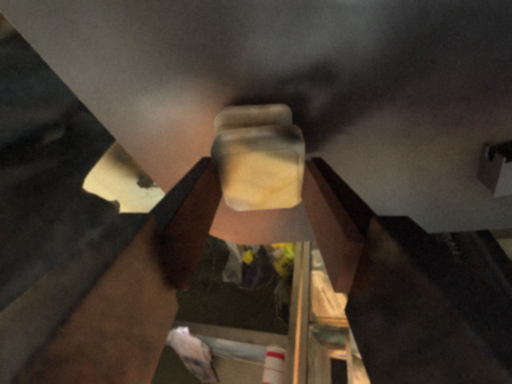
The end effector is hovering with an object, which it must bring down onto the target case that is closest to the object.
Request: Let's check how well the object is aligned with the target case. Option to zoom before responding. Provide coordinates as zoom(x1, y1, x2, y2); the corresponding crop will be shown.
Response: zoom(190, 70, 390, 270)
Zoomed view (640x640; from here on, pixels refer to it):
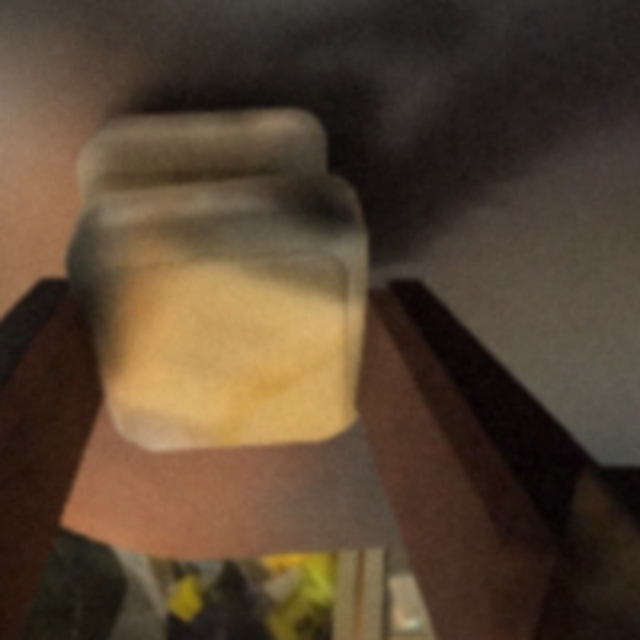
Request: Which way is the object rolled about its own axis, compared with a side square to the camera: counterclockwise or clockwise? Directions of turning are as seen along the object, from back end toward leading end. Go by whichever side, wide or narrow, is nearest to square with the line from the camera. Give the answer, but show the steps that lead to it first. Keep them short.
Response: Across its leading end, its midline runs from [101, 309] to [355, 286]
Square to the camera, that would run from [99, 296] to [354, 299]
So it's rolled about 7° counterclockwise
So: Counterclockwise
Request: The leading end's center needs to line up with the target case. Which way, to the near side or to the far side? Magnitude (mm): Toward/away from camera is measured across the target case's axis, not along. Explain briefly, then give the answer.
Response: Leading end at [226, 298], target case at [199, 267]
Gap along the axis ≈ 7.4 mm
Pushed straight on, it lands at [235, 267]
Its miss has a component of 12.5 px to the near side
Scale that way ≈ 5.94 px/mm
Offset = 12.5 / 5.94 = 2.1 mm
So: Far side, 2.1 mm
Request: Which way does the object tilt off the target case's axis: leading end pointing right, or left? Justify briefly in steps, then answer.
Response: Leading end at [226, 298]
10 mm back along its center line: [225, 346]
If it were straight, that would be at [211, 346]
The difference has a component of 13.1 px right
At about 8.29 px/mm, that's 13.1 / 8.29 = 1.6 mm
Its back end leans asin(1.6 / 10) = 9° that way, so its leading end points left
So: Left
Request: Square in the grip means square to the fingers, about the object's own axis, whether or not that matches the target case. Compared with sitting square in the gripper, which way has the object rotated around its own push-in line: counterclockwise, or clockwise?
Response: It has rotated counterclockwise, by 7 degrees.
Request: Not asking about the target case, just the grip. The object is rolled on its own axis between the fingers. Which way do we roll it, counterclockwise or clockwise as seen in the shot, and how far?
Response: Clockwise, 7°
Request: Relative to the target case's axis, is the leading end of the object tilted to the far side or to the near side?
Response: Far side
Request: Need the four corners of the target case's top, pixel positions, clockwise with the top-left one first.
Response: [73, 168], [302, 162], [307, 353], [120, 346]
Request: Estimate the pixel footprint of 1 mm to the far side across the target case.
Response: 5.9
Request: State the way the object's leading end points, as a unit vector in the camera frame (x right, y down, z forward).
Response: [0.02, -0.68, 0.73]
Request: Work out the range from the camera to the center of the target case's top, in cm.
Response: 9.7 cm
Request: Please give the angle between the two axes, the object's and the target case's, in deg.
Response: 10°
